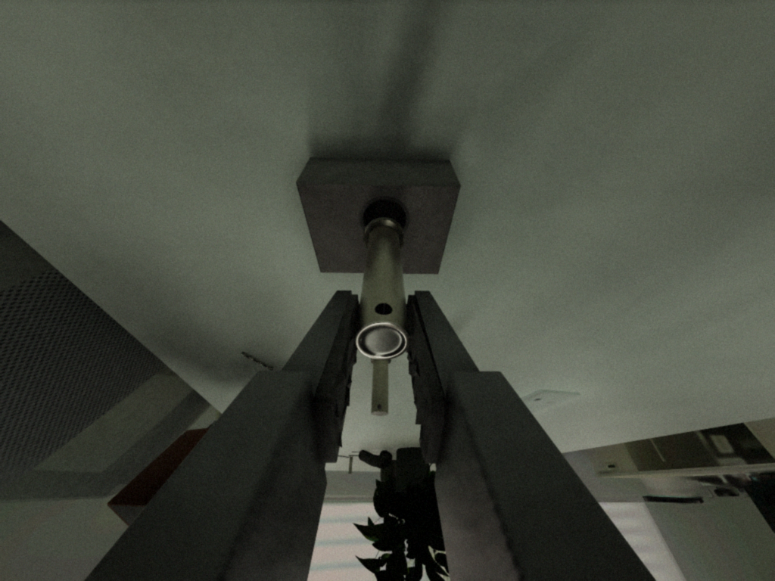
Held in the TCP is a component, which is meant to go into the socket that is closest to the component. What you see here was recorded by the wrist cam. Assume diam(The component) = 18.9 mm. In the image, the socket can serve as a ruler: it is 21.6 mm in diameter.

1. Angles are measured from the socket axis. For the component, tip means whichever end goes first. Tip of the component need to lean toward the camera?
Yes

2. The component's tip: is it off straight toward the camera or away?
Away, by 13°.

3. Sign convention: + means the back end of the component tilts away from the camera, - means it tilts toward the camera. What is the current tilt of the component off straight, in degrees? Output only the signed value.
-13
